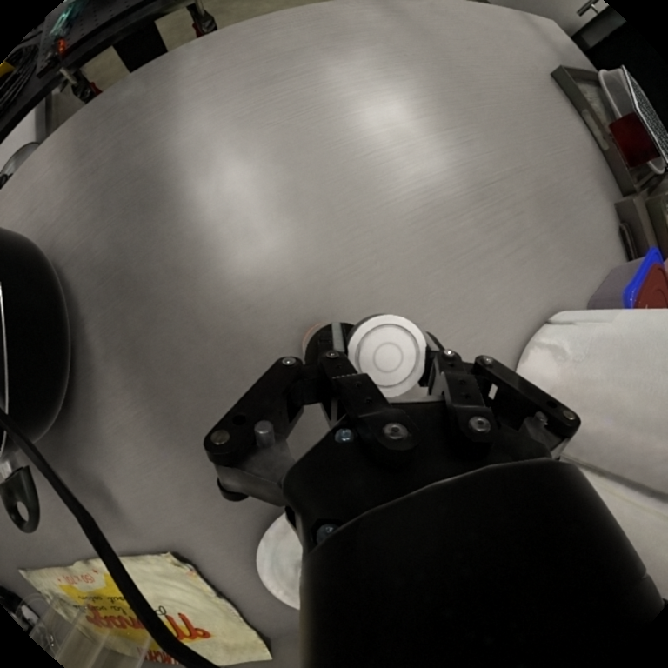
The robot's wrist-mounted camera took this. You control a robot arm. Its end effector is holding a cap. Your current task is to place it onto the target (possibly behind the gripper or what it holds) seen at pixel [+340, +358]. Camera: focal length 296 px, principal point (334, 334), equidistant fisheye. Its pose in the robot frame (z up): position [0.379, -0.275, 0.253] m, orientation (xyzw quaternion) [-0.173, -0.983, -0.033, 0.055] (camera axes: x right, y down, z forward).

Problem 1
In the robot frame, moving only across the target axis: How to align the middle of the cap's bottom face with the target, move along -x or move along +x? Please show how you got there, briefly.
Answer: Move right ≈ -19.1 mm, along [-0.94, 0.34, 0.00]
Move down in the image ≈ 4.6 mm, along [0.34, 0.94, 0.00]
x: -19.1 × -0.94 + 4.6 × 0.34 = 19.5 mm
Answer: +x
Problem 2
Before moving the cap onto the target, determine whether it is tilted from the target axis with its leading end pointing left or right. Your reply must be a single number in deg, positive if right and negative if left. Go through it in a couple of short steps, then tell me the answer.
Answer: Leading end at (382, 352)
10 mm back along its center line: (386, 356)
If it were straight, that would be at (387, 354)
The difference has a component of 0.9 px left
At about 1.97 px/mm, that's 0.9 / 1.97 = 0.5 mm
Its tail end leans asin(0.5 / 10) = 3° that way, so its leading end points right
Answer: 3
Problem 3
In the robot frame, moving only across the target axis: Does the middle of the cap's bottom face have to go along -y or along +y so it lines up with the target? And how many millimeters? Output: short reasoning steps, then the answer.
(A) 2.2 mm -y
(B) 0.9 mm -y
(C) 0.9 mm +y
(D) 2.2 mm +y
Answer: Move right ≈ -19.1 mm, along [-0.94, 0.34, 0.00]
Move down in the image ≈ 4.6 mm, along [0.34, 0.94, 0.00]
y: -19.1 × 0.34 + 4.6 × 0.94 = -2.2 mm
Answer: A
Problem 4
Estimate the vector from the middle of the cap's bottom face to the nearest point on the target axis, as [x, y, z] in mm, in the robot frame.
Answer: [19.6, -2.1, 0.0]
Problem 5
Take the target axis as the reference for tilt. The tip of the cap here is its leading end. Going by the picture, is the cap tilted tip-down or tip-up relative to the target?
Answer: tip-up
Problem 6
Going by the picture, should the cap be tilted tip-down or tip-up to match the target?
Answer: tip-down
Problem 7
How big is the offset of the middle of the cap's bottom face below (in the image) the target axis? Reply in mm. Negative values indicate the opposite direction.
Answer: -4.6
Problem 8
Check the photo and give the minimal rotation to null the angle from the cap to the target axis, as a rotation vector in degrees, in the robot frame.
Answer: [3, -4, 0]
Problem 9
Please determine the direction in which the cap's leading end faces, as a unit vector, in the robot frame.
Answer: [-0.07, -0.06, -1.00]
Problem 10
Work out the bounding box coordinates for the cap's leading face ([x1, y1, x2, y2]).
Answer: [343, 313, 418, 390]
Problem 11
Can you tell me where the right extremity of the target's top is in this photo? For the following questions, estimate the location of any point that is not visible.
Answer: (375, 357)
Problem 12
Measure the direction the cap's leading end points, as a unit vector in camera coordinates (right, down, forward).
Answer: [-0.07, -0.13, 0.99]
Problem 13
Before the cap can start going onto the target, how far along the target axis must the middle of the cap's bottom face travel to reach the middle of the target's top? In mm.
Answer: Hard to tell from nearly end-on: probably 15 to 32 mm. A side view would help.
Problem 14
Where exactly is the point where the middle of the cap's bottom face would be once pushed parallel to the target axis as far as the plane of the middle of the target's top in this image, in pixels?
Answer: (373, 349)
